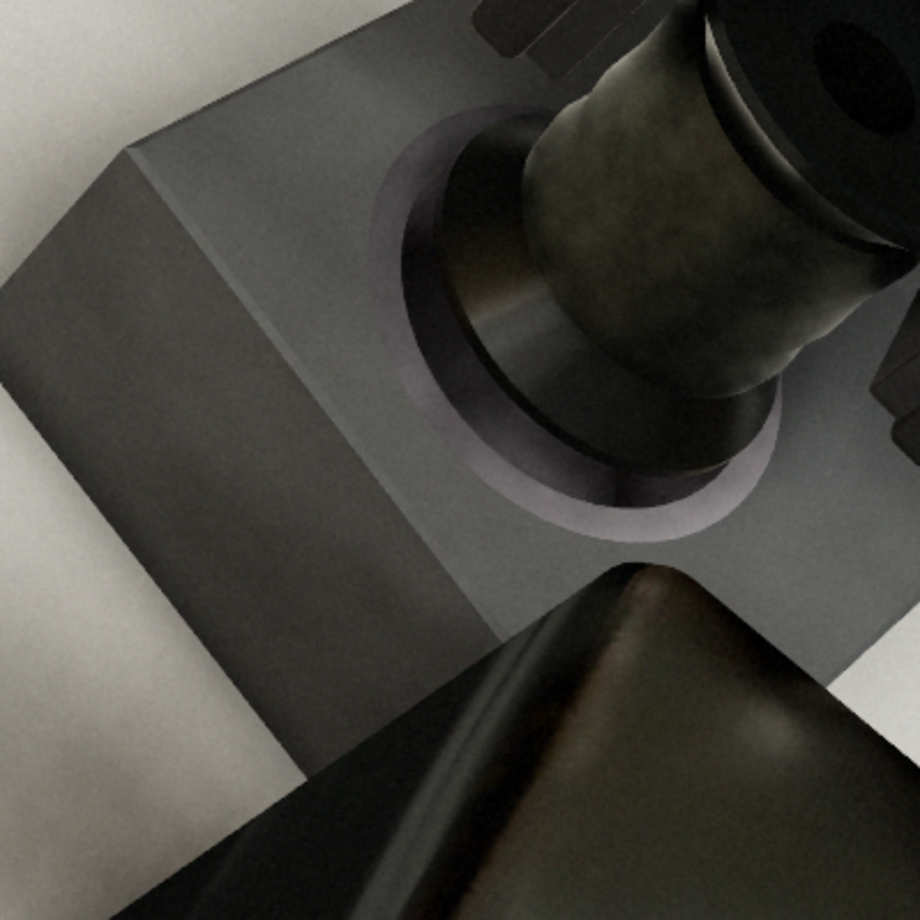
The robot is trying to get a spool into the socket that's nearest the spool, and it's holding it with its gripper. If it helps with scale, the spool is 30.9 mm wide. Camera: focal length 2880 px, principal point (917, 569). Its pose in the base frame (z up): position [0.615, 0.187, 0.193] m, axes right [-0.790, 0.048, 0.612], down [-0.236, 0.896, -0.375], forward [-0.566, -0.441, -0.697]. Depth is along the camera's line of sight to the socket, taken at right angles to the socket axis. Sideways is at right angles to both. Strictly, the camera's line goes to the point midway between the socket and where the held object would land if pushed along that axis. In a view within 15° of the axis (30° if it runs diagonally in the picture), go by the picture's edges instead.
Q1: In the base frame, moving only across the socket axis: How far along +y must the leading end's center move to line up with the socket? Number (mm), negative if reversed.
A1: 0.7
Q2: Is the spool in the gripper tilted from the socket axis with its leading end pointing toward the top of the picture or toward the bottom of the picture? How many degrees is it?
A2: 0.6 deg down
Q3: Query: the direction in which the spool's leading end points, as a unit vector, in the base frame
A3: [0.05, 0.07, -1.00]
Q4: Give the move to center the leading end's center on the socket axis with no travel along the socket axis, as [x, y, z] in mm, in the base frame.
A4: [0.3, 0.7, 0.0]
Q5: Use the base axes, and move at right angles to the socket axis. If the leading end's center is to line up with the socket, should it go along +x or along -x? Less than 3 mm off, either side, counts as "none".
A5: none
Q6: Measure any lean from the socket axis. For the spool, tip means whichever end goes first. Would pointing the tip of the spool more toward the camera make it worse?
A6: Yes
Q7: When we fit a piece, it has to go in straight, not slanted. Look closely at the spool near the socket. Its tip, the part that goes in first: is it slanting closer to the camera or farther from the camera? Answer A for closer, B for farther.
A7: A
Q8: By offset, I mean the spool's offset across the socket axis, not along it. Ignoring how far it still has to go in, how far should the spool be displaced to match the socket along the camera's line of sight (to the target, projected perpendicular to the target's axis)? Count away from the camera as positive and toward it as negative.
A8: -0.7 mm
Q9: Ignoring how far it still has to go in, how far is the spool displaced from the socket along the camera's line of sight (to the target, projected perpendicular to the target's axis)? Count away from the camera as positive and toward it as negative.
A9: +0.7 mm
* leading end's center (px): (608, 296)
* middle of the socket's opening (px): (584, 319)
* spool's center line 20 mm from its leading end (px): (768, 160)
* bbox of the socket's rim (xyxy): [400, 135, 753, 508]
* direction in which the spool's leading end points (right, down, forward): [-0.64, 0.43, 0.64]
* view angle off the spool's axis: 48.8 deg
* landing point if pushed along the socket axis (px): (588, 312)
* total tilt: 4.8 deg
